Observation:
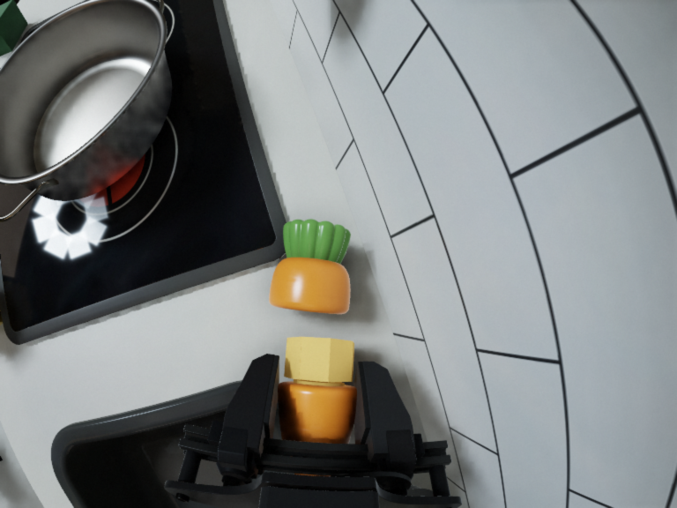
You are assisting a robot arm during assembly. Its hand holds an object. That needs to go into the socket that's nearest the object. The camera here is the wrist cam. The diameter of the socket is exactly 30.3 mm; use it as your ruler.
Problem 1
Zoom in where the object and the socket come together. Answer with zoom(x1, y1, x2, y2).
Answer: zoom(250, 270, 440, 460)
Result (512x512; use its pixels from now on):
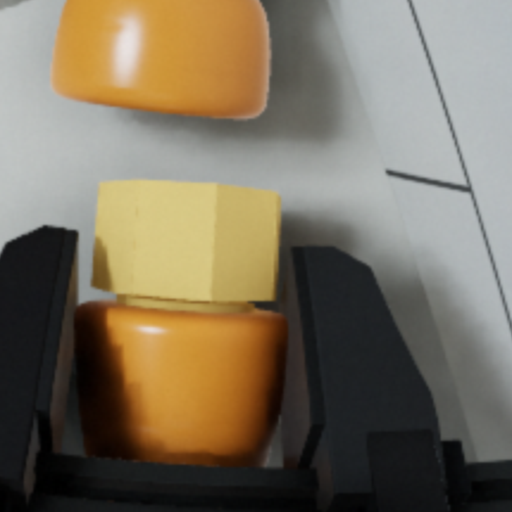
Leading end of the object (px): (192, 190)
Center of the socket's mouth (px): (156, 108)
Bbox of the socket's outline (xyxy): [65, 98, 247, 118]
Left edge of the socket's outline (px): (65, 97)
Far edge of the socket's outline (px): (158, 106)
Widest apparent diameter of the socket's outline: 183 px
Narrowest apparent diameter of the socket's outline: 6 px
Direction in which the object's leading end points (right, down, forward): [0.05, -0.93, 0.36]
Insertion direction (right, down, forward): [0.10, -0.98, 0.16]
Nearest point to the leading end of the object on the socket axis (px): (148, 185)
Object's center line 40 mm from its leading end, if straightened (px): (170, 409)
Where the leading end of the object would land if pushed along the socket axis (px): (200, 113)

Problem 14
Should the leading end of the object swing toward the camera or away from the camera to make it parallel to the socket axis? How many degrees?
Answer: Toward, 12 degrees

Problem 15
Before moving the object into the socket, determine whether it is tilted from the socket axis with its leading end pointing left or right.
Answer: Left

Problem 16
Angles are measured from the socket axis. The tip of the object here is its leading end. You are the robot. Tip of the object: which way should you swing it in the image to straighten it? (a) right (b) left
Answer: a
